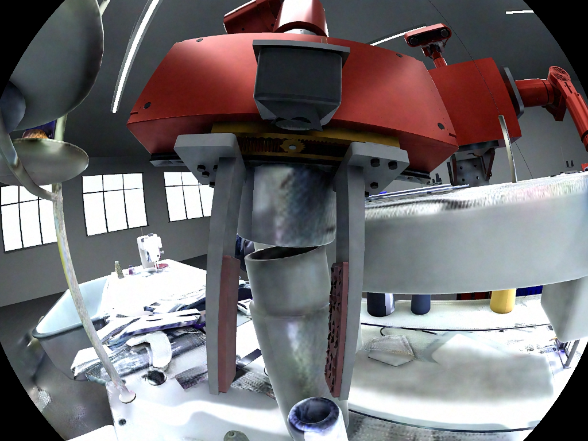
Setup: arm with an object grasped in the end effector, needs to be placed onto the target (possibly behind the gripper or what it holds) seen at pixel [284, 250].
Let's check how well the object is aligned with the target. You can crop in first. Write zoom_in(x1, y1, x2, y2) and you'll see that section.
zoom_in(180, 90, 370, 280)
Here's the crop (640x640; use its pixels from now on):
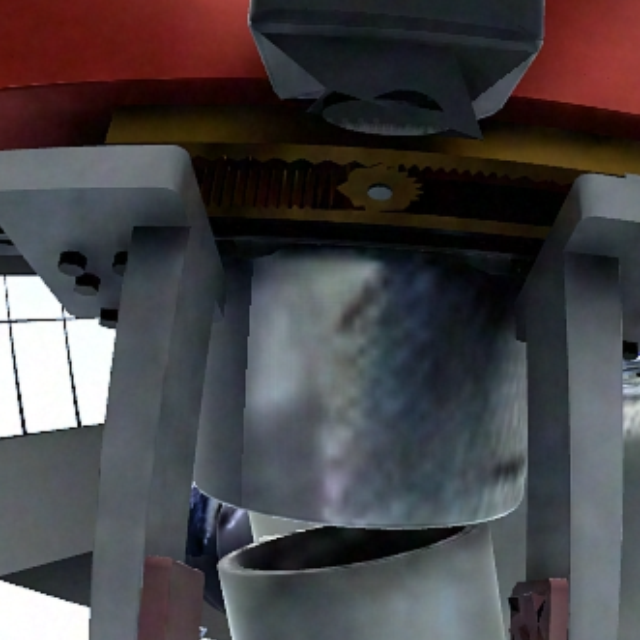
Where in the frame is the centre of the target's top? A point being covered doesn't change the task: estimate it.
(352, 539)
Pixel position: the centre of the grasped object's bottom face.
(357, 483)
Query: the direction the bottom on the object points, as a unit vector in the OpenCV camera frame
[-0.07, 0.99, 0.15]
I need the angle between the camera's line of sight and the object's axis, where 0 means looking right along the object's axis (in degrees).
78°
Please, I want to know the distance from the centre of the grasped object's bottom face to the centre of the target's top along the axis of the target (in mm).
11 mm
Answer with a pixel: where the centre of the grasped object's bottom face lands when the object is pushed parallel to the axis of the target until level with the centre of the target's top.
(366, 538)
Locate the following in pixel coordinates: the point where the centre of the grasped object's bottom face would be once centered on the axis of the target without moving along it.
(342, 485)
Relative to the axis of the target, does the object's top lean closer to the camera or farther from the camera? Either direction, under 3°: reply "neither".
Closer
